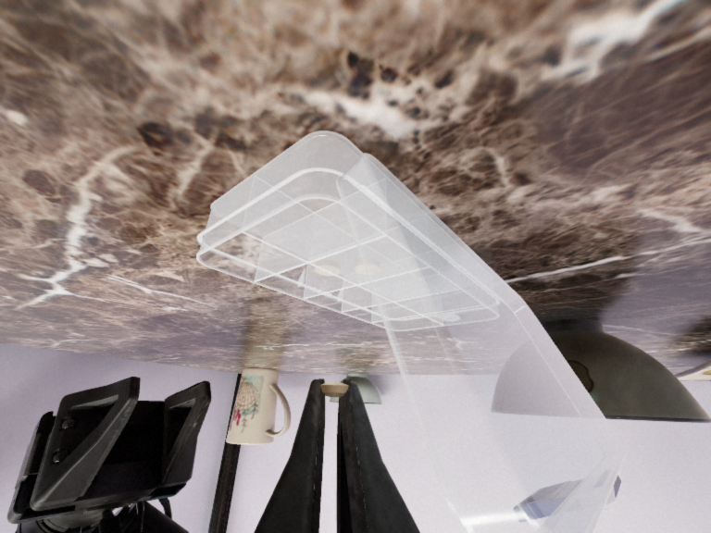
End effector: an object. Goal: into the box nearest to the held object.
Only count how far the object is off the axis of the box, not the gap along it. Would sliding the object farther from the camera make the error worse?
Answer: Yes

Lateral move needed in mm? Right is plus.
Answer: 3.7 mm
